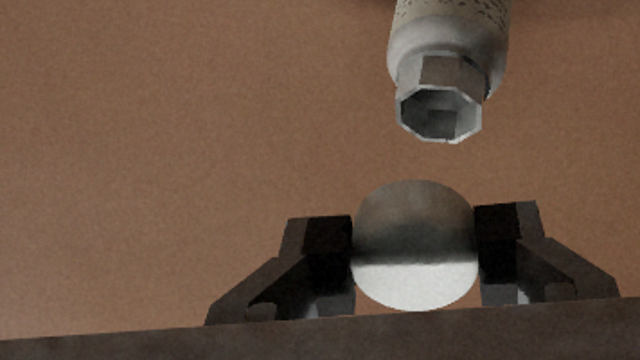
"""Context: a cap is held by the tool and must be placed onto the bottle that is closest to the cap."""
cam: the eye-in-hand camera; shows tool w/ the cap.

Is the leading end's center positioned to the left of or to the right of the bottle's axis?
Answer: left

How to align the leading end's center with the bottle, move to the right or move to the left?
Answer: right

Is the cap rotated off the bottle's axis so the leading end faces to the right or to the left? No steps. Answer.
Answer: left

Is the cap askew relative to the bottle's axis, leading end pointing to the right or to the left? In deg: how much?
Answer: 5° left

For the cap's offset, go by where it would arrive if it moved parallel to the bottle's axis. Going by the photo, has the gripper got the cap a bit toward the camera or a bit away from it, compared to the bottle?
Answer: A bit away from the camera, 3 mm.

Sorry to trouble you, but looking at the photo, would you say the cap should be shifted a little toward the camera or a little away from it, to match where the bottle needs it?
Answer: toward

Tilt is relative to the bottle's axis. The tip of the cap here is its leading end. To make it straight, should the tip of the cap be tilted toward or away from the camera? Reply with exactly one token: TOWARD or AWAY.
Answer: TOWARD

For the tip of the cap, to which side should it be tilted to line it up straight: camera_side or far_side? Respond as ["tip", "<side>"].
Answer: ["tip", "camera_side"]

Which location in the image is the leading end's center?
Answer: [415, 226]

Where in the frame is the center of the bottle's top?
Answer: [438, 115]

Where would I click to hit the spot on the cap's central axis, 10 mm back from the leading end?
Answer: [414, 255]

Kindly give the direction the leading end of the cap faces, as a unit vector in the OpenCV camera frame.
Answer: [0.03, -0.59, 0.81]

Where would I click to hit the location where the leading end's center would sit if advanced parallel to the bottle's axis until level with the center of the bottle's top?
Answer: [431, 121]

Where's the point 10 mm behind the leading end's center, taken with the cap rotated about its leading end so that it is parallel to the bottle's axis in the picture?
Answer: [409, 262]

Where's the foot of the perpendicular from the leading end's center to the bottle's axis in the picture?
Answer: [422, 220]

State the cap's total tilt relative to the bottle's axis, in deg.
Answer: 17
